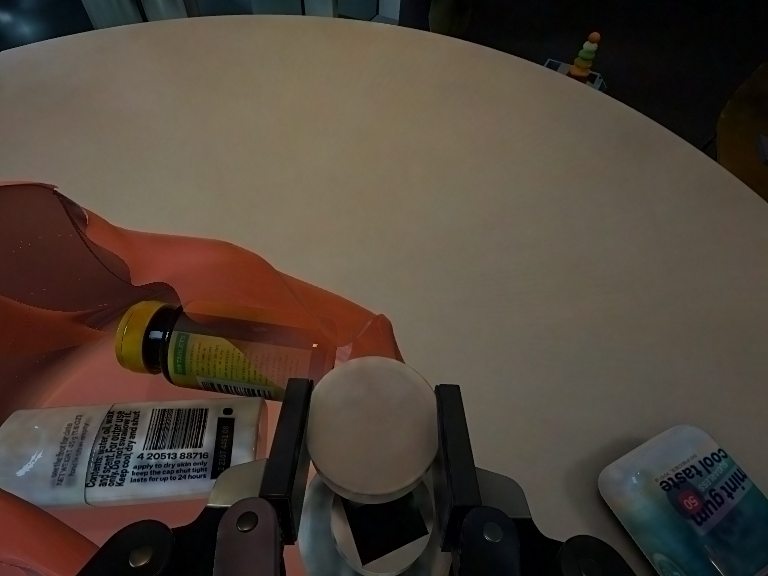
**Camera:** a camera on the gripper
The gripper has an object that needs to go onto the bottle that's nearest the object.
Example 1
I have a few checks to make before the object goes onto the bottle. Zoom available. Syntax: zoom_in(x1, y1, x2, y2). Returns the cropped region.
zoom_in(210, 206, 580, 576)
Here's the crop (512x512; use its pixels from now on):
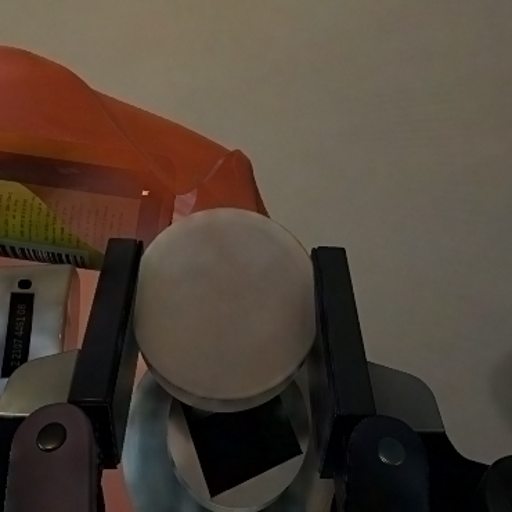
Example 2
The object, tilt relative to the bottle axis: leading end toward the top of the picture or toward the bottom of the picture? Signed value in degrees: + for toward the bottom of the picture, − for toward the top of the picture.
0.8
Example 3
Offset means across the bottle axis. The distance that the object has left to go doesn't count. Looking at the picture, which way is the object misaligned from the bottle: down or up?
Up
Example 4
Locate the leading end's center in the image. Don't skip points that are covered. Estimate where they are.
[225, 313]
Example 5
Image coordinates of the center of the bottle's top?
[238, 422]
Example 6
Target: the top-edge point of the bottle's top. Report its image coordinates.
[238, 347]
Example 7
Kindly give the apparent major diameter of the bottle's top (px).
160
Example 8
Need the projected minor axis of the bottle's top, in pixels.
140
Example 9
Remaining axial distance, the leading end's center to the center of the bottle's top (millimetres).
Unclear when looking along the axis: about 2 to 17 mm. A side view would help.
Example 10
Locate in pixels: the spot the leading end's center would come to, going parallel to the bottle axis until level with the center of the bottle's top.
[223, 328]
